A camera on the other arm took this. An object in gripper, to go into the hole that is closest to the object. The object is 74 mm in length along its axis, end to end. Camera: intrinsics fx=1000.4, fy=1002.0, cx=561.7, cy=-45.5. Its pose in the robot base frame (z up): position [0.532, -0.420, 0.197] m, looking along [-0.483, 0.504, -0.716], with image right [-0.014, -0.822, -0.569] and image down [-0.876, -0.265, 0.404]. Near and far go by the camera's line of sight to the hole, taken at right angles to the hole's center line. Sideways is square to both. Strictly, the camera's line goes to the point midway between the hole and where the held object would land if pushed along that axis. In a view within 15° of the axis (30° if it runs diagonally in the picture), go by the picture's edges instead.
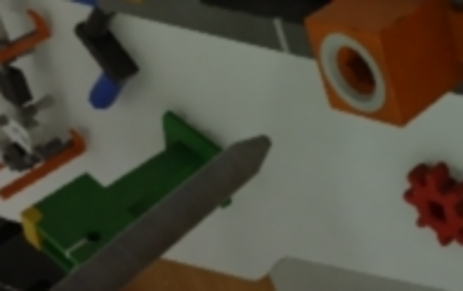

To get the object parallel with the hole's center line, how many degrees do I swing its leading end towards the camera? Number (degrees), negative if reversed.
1.4

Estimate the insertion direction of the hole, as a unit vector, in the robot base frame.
[0.00, 0.00, -1.00]

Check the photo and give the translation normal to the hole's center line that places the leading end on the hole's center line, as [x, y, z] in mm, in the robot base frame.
[0.8, 0.8, 0.0]

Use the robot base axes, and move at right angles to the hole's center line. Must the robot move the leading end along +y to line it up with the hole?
yes

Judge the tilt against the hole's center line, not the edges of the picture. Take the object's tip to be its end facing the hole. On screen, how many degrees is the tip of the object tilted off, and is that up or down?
4.8°, up
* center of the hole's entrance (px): [352, 73]
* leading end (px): [267, 139]
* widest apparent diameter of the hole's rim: 60 px
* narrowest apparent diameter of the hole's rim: 33 px
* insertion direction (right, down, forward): [0.57, -0.40, 0.72]
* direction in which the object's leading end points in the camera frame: [0.51, -0.46, 0.73]
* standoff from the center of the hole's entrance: 19.0 mm
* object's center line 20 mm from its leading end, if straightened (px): [156, 216]
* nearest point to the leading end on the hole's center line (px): [263, 133]
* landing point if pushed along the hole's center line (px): [355, 78]
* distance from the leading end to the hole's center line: 1.1 mm
